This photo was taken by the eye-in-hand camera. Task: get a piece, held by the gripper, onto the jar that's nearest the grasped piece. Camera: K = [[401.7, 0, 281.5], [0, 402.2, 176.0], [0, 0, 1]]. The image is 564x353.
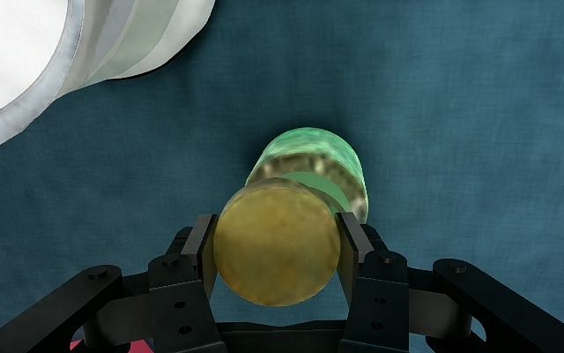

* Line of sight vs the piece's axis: 22 deg
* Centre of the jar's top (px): (300, 230)
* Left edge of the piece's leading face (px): (218, 224)
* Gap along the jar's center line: 9.0 mm
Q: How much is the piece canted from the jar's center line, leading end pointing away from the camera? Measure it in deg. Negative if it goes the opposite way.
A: 14
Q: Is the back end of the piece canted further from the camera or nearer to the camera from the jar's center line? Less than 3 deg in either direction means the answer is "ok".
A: Nearer
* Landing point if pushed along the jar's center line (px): (279, 222)
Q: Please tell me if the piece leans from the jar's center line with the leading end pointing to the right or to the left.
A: Left
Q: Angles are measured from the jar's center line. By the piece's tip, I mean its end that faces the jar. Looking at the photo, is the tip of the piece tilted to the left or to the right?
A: To the left.
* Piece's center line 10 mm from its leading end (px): (276, 244)
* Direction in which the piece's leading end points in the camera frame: [-0.02, -0.24, 0.97]
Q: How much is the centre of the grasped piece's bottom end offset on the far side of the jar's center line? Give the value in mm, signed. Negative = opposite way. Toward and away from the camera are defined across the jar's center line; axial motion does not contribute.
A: -1.5
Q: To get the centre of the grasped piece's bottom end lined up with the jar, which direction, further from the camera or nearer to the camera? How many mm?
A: Further, 1.5 mm
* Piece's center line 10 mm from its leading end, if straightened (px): (272, 249)
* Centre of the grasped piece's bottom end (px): (276, 234)
